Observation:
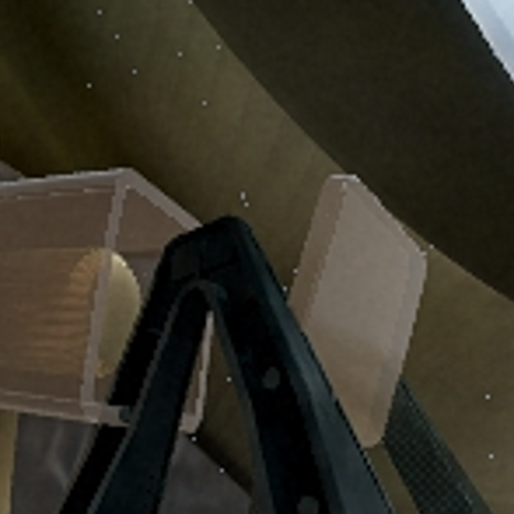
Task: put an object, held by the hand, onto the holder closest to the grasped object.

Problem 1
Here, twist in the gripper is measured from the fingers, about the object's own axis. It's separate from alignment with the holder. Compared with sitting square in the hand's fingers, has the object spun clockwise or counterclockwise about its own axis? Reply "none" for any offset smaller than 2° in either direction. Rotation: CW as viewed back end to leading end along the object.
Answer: none
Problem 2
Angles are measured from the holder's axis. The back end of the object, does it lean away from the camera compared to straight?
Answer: No
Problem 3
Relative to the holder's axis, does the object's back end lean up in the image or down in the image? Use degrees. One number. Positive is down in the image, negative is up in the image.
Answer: 8
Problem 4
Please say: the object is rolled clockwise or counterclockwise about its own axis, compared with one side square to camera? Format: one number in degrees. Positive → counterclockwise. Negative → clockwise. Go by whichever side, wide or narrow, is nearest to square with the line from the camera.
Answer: -11
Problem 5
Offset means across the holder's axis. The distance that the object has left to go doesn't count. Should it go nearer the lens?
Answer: Yes
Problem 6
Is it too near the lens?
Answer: No
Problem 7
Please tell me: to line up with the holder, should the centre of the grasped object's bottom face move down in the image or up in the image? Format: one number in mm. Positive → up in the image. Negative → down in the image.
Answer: 1
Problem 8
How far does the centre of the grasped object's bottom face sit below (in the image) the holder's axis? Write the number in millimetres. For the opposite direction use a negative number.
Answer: 1
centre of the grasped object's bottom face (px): x=348, y=323
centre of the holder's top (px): x=163, y=313
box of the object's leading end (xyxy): [252, 164, 413, 445]
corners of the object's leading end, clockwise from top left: x=327, y=164, x=413, y=257, x=363, y=445, x=252, y=418
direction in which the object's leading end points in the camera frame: [-0.83, -0.16, 0.53]
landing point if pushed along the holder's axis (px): x=192, y=317
